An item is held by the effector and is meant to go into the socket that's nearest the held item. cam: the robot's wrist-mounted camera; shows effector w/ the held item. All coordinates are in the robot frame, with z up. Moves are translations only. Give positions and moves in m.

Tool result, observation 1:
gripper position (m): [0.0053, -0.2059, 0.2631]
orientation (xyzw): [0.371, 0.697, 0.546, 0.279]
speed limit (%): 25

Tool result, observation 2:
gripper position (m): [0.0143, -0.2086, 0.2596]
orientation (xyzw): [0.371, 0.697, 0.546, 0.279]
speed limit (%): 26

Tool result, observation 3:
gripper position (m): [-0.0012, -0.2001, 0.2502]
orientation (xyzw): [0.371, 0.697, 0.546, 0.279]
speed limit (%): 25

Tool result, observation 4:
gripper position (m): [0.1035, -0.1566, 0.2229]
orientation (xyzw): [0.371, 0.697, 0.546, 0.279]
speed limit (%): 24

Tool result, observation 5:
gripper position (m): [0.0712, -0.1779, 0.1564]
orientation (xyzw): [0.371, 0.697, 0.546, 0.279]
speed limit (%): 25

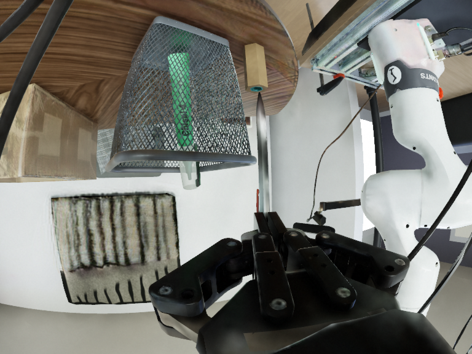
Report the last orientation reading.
[0.371, 0.697, 0.546, 0.279]
